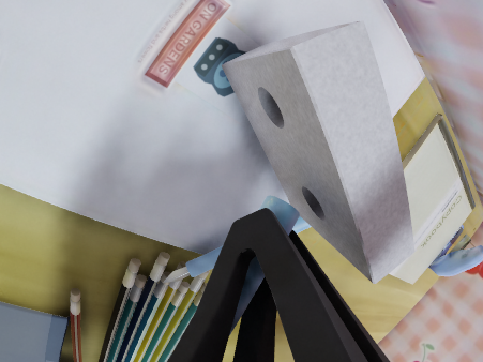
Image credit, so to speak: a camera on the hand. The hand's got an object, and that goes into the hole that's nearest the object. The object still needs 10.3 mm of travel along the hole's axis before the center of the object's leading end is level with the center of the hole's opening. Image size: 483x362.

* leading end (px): [283, 205]
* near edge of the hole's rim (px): [317, 201]
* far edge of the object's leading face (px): [280, 208]
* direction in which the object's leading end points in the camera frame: [0.50, -0.85, 0.16]
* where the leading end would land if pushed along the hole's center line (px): [307, 190]
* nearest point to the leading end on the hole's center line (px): [290, 218]
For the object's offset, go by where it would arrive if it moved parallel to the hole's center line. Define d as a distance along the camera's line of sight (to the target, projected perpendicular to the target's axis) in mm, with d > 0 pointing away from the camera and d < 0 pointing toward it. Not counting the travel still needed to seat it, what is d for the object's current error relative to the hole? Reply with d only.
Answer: -4
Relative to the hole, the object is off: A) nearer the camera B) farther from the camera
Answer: A
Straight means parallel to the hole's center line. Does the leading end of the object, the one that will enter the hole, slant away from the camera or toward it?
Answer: away
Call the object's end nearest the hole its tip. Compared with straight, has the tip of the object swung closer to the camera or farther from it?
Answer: farther
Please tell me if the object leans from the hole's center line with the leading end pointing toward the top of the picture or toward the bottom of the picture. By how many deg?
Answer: up, 25.9°
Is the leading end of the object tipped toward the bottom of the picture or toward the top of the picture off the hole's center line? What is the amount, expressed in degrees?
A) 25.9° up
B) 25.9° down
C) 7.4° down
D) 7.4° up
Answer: A
